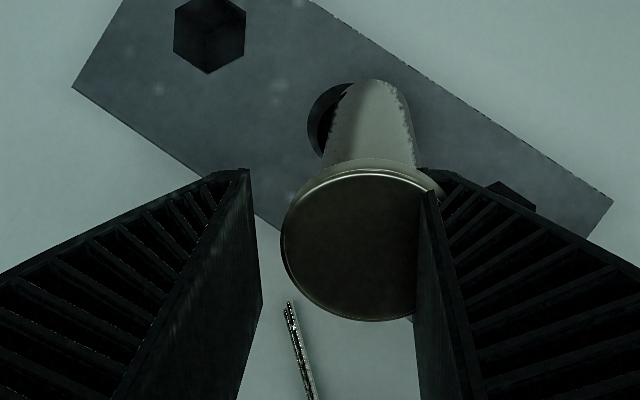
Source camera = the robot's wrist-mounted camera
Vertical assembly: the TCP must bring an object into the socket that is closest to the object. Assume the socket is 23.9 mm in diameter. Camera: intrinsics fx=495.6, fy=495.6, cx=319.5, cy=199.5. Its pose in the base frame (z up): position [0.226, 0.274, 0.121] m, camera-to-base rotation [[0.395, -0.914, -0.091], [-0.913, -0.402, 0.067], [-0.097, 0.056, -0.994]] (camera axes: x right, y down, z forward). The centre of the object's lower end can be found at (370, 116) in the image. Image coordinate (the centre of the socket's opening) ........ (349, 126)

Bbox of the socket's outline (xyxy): [307, 83, 393, 169]
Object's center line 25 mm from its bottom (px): (370, 152)
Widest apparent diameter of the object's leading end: 76 px
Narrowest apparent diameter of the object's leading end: 73 px
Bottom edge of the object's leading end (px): (370, 152)
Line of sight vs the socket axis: 6°
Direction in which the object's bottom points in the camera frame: [0.09, -0.45, 0.89]
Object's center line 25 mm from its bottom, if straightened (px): (371, 103)
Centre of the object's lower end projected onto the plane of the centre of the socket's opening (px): (370, 120)
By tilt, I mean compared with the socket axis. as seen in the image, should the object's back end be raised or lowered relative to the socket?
it should be raised.
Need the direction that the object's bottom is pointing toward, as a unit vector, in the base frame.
[0.37, 0.16, -0.92]
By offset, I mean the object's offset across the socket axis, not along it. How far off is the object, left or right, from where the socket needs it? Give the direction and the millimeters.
5.8 mm right
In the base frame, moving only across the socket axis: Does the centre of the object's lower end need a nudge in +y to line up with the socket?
Yes
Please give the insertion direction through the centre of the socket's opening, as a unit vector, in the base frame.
[0.00, 0.00, -1.00]
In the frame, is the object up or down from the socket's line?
It's up from the line in the frame.
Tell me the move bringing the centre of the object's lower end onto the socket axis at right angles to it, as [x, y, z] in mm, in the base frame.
[-3.8, 4.7, 0.0]
